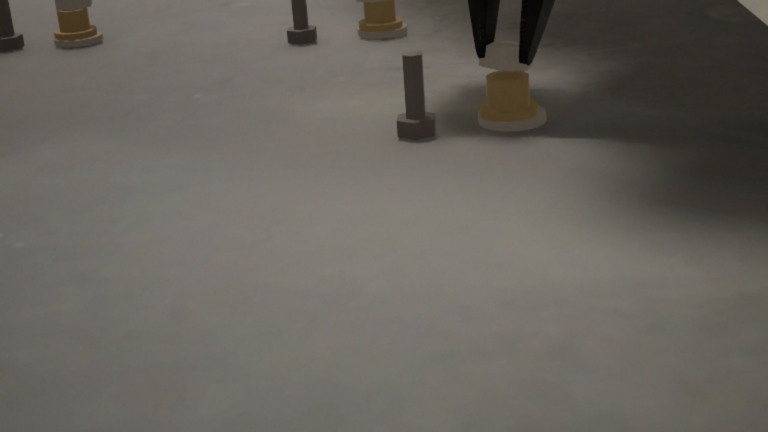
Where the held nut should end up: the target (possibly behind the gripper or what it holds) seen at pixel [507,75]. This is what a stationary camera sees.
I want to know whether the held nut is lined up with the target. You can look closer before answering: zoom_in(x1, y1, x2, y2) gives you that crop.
zoom_in(480, 10, 580, 110)
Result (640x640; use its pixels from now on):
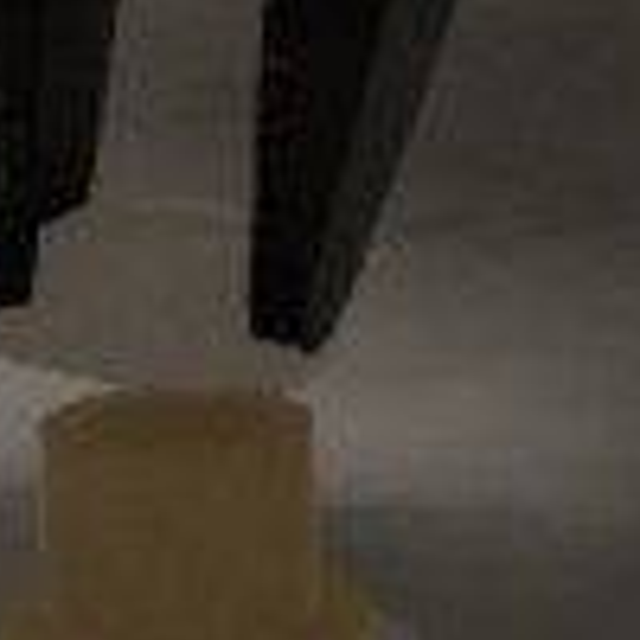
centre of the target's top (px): (175, 420)
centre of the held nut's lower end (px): (165, 361)
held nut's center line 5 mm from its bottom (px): (177, 223)
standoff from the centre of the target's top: 2.1 mm
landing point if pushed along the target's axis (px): (167, 418)
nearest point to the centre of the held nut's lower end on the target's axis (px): (173, 362)

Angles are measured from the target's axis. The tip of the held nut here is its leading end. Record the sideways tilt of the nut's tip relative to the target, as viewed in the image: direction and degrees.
Left, 6.2°

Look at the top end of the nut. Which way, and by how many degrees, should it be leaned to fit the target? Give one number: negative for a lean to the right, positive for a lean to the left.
+6.2°

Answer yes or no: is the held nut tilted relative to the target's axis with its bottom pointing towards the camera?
yes

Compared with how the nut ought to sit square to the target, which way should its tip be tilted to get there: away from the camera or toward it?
Away from the camera

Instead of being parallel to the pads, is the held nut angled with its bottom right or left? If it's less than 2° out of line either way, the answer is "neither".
neither
